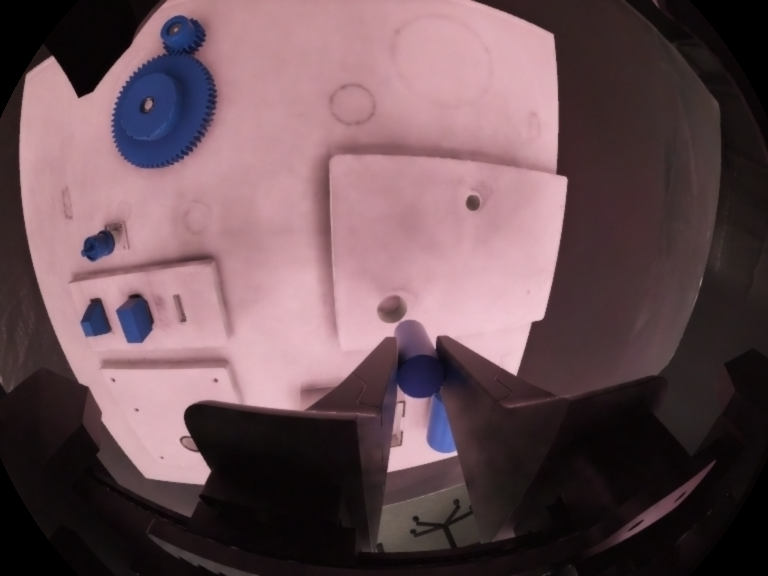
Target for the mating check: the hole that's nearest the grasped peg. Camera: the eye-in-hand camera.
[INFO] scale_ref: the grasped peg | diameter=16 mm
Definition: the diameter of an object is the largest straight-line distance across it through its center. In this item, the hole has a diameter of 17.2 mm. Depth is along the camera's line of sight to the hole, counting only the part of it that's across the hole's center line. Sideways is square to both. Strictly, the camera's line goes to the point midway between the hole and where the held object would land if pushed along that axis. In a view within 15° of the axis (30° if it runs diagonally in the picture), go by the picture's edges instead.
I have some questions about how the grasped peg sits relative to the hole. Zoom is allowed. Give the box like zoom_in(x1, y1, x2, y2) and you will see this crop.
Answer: zoom_in(350, 260, 510, 420)
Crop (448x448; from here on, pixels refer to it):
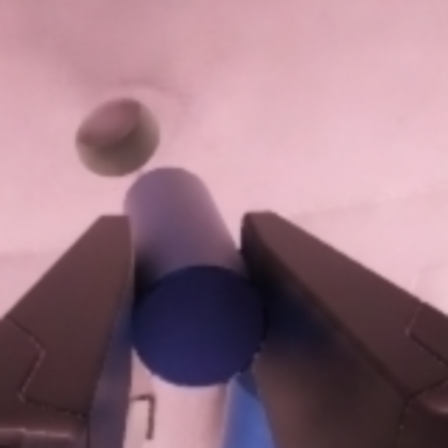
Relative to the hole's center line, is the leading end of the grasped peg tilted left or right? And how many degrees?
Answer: right, 5°
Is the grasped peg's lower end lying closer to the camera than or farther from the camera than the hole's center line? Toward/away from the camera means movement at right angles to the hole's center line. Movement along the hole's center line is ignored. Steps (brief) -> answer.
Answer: Leading end at [167, 210], hole at [118, 138]
Gap along the axis ≈ 24.2 mm
Pushed straight in, it lands at [129, 147]
Its miss has a component of 13.5 px farther from the camera
Scale that way ≈ 4.3 px/mm
Offset = 13.5 / 4.3 = 3.1 mm
Answer: farther
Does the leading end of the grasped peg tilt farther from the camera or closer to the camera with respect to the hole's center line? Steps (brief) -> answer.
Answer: Leading end at [167, 210]
50 mm back along its center line: [200, 330]
If it were straight, that would be at [289, 409]
The difference has a component of 92.6 px closer to the camera
At about 5.21 px/mm, that's 92.6 / 5.21 = 17.8 mm
Its rear end leans asin(17.8 / 50) = 21° that way, so its leading end points farther from the camera
Answer: farther
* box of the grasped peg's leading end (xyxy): [122, 166, 213, 253]
